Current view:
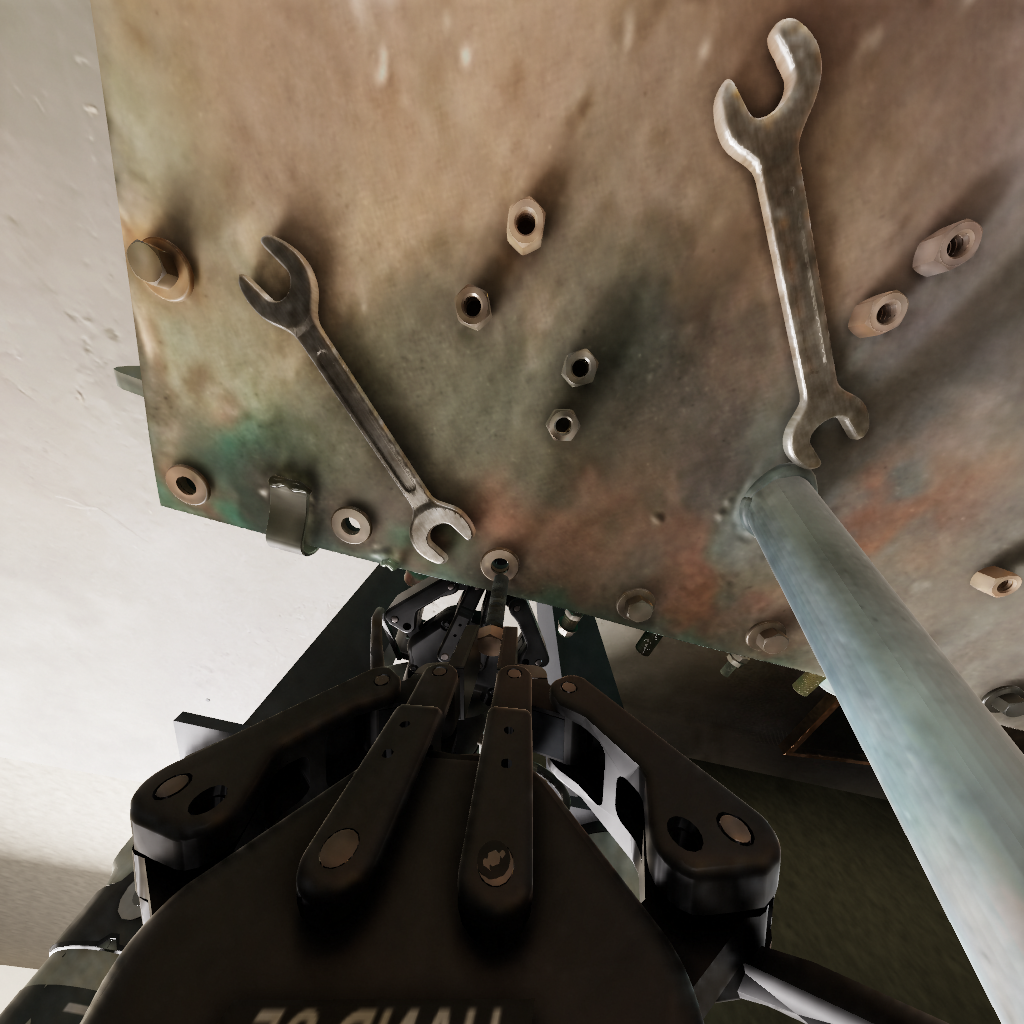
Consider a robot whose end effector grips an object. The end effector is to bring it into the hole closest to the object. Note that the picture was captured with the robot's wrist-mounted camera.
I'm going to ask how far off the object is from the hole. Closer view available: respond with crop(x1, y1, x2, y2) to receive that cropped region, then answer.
crop(430, 530, 530, 630)
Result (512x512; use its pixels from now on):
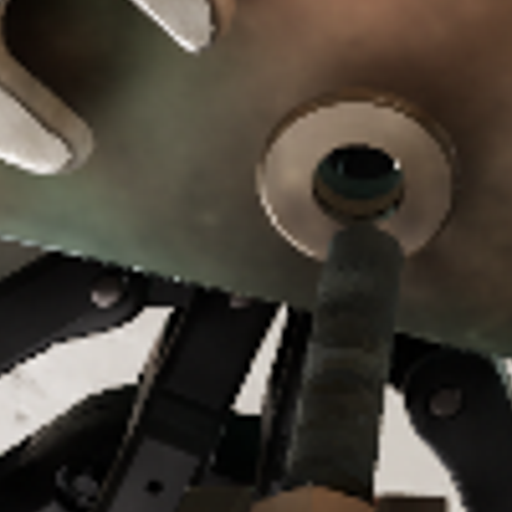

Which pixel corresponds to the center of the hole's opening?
[358, 185]

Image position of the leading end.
[365, 249]

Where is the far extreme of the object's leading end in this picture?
[362, 278]

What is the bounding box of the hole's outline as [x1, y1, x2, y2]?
[311, 143, 405, 225]

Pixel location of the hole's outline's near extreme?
[363, 143]

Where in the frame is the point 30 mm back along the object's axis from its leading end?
[333, 454]

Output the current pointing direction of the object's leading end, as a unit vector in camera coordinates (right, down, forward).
[0.08, -0.51, 0.86]

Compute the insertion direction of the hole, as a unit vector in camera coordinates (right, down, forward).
[0.04, -0.36, 0.93]

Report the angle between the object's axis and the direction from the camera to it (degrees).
43 degrees

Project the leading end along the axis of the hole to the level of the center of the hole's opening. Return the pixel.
[367, 235]

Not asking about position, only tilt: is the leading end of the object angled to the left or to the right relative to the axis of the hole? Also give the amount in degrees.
right, 1 degree

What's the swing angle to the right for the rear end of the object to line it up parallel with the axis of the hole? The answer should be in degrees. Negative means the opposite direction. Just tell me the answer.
1

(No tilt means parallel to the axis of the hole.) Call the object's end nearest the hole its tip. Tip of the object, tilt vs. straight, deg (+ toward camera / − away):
10°

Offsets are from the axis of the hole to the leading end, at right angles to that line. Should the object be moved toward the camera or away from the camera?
toward the camera

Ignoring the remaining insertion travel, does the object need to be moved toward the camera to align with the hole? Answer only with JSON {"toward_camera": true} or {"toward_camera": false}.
{"toward_camera": true}
